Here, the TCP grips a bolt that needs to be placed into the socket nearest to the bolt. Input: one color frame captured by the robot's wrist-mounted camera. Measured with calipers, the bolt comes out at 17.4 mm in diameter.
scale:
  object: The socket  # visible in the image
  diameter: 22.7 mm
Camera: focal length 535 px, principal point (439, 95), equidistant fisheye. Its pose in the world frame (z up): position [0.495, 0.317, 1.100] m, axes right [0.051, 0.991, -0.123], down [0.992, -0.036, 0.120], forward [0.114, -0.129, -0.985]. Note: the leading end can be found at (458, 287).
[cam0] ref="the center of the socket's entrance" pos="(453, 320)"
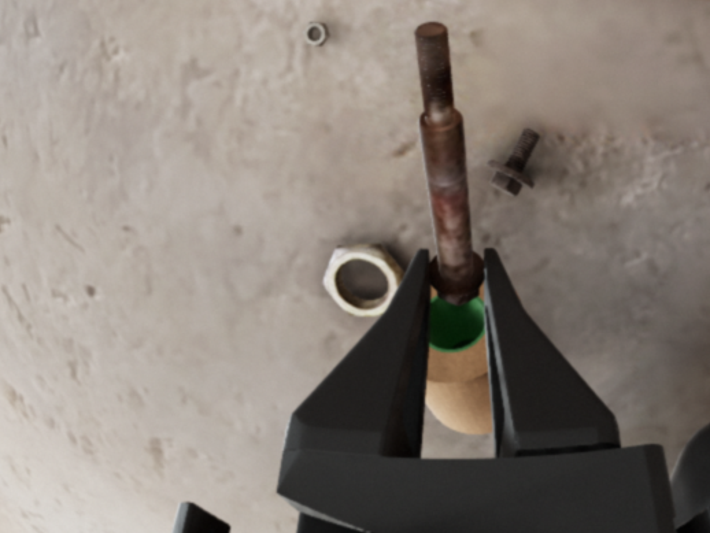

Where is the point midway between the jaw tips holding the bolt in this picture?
(456, 260)
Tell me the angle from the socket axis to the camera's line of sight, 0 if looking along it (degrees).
31
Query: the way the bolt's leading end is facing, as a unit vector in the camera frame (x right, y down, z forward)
[0.08, 0.80, 0.59]
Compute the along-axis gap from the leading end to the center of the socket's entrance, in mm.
20.6
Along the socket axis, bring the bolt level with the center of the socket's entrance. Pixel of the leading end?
(469, 318)
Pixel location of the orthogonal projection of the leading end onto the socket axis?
(440, 290)
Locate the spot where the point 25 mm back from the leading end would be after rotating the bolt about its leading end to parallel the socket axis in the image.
(441, 241)
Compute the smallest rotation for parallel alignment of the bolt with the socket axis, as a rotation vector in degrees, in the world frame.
[4, 1, 6]
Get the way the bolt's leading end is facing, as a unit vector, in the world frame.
[0.87, -0.02, -0.50]
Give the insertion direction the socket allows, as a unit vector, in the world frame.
[0.85, 0.11, -0.51]
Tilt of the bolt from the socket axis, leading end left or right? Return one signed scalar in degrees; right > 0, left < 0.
-7
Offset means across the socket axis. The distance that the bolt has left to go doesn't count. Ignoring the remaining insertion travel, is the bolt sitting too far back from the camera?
No.
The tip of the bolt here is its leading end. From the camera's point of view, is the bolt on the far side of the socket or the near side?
The near side
